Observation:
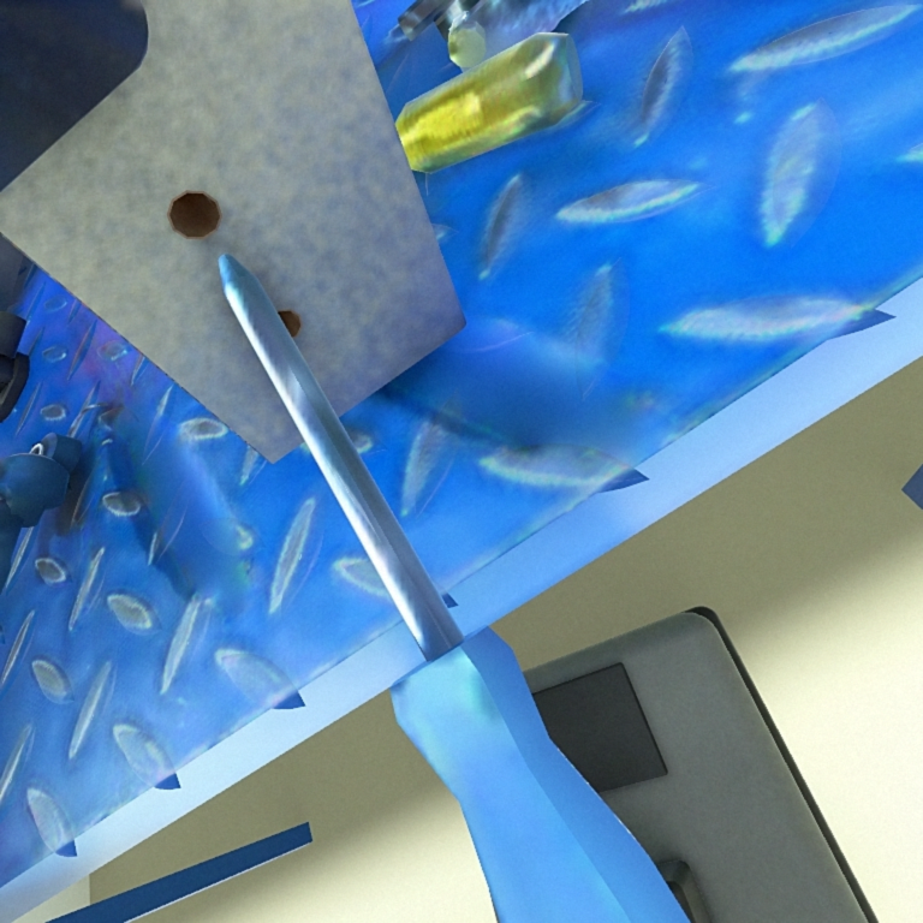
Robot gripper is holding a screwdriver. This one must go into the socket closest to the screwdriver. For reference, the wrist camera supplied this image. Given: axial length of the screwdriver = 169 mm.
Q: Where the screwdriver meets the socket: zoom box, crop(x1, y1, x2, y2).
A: crop(100, 180, 330, 410)
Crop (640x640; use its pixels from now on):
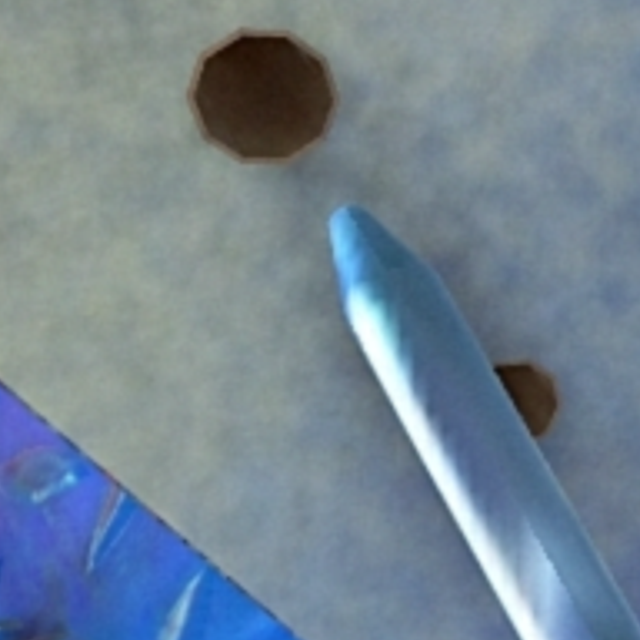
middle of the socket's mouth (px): (265, 98)
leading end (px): (347, 218)
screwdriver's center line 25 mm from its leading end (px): (537, 551)
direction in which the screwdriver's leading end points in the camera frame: [-0.52, -0.82, 0.22]
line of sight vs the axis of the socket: 21.8°
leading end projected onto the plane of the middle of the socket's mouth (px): (342, 210)
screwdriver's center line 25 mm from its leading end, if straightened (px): (487, 431)
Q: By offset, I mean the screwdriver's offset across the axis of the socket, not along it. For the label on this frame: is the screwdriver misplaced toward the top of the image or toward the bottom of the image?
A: Bottom
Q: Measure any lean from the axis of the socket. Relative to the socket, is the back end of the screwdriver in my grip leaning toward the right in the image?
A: Yes
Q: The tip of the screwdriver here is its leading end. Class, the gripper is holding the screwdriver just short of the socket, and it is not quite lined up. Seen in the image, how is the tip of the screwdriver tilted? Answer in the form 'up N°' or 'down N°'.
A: up 22.0°
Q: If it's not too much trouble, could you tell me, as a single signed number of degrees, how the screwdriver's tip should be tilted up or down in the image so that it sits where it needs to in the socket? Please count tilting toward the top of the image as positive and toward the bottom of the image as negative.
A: -22.0°
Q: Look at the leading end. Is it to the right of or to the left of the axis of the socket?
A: right
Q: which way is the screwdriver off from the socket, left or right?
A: right
